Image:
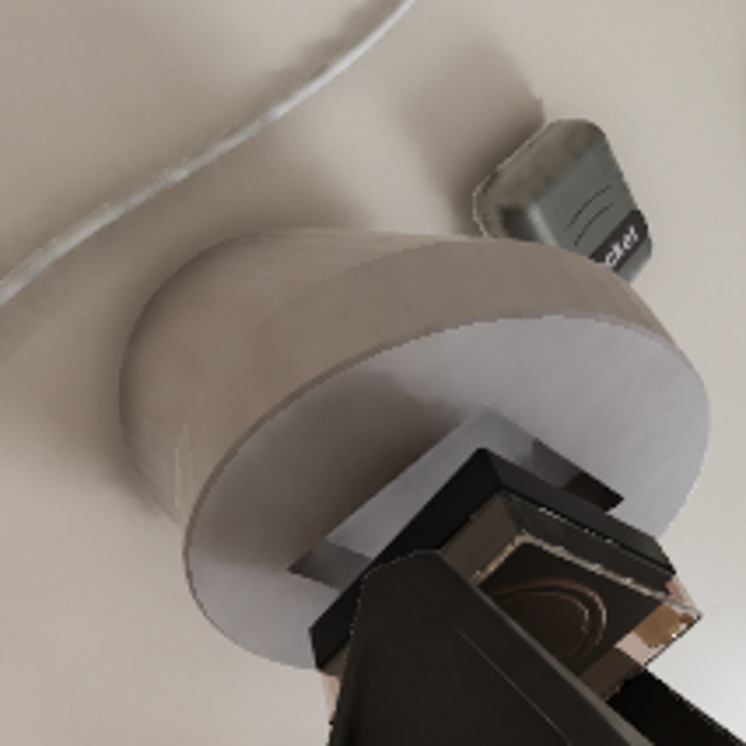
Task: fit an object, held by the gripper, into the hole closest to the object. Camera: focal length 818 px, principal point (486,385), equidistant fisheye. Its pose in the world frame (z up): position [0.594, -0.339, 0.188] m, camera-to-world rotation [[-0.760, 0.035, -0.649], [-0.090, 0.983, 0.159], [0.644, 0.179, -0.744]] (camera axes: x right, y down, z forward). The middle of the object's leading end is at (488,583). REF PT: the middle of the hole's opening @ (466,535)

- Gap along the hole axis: 11.2 mm

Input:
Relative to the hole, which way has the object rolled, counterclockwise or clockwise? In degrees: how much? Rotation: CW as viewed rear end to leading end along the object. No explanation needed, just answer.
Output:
Counterclockwise, 6°

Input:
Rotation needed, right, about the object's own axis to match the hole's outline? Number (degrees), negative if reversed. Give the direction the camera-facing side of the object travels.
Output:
+6

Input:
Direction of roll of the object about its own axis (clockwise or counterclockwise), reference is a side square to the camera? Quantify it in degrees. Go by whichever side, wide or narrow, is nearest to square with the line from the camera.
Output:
Counterclockwise, 33°

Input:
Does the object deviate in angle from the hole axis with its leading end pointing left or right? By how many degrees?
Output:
0°

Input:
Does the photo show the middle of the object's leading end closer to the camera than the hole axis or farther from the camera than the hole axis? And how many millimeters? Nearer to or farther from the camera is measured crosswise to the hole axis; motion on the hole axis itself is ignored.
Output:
Closer, 1.8 mm

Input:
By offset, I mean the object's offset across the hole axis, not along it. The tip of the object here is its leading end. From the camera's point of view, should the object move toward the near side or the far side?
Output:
Toward the far side.
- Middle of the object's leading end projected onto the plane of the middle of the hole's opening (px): (465,529)
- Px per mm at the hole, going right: 6.0

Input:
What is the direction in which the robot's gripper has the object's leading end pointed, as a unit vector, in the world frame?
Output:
[-0.30, -0.40, -0.87]

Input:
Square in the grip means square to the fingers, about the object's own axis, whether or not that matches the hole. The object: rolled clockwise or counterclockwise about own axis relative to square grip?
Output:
Counterclockwise

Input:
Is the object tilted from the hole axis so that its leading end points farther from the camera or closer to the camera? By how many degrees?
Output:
Farther, 9°

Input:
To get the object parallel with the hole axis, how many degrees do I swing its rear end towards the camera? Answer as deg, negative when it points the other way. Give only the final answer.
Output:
-9

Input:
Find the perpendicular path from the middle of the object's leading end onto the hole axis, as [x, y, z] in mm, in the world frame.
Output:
[-0.9, 1.4, -0.6]
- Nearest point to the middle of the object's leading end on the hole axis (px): (488,589)
